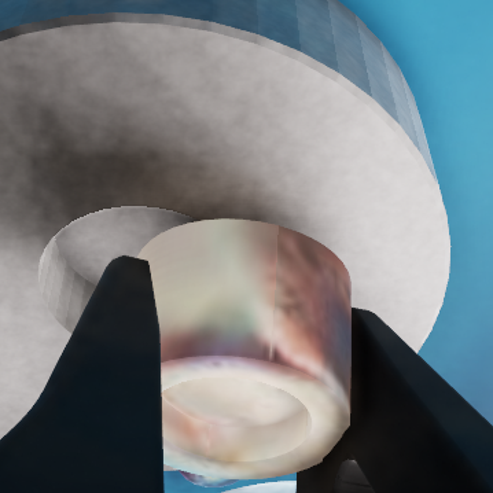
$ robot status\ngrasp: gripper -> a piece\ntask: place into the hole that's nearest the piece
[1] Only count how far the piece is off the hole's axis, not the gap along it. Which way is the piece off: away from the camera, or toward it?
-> toward
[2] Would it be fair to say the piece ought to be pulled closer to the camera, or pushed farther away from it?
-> pushed
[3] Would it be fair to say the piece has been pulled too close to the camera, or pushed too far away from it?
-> pulled
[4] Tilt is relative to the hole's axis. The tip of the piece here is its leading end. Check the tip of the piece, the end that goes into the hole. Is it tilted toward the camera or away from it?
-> Toward the camera
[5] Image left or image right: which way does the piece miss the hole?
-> Image right
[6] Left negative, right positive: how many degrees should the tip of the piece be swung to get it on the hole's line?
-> -4°
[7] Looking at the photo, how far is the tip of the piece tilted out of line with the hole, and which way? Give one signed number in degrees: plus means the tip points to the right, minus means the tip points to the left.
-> 4°
